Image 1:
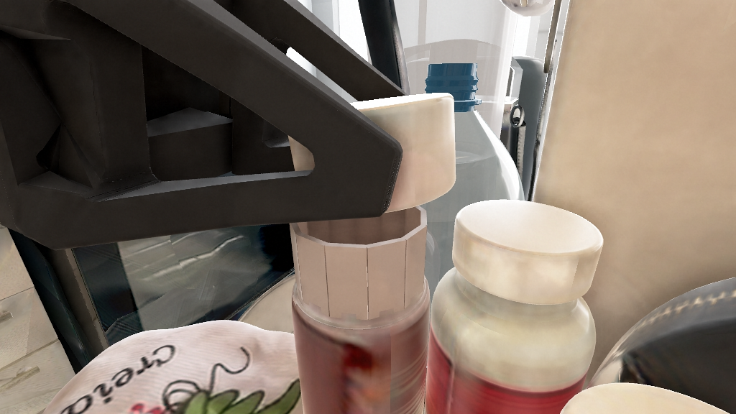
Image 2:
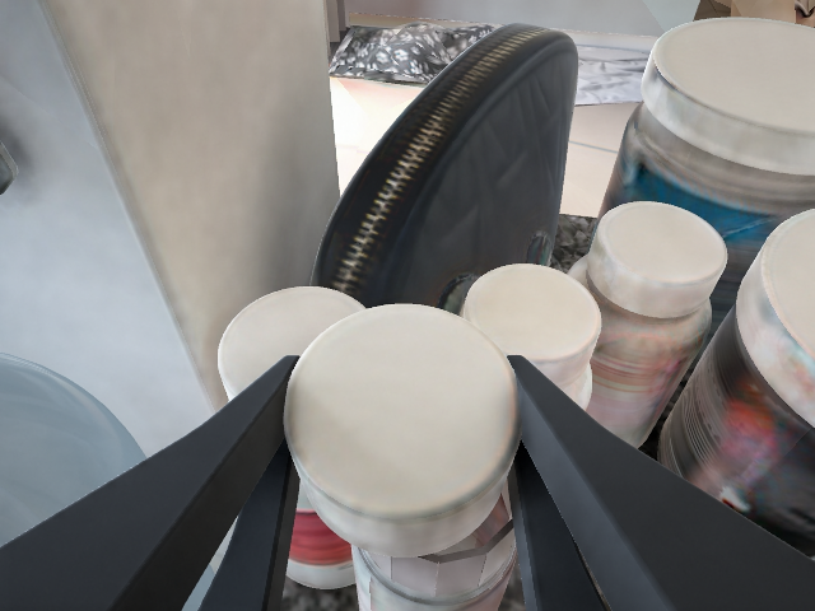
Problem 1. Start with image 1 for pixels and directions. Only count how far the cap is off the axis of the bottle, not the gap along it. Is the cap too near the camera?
No
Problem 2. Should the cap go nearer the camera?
Yes
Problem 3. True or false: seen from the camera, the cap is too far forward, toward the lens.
False
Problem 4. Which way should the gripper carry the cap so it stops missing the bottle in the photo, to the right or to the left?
It should carry it to the left.
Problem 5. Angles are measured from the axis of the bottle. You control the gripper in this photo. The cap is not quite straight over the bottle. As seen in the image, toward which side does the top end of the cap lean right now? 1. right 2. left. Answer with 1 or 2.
2
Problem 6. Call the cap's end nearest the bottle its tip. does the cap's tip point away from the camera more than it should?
no
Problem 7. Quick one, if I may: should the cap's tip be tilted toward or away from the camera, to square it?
Away
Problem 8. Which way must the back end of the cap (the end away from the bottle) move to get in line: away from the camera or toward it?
Toward it
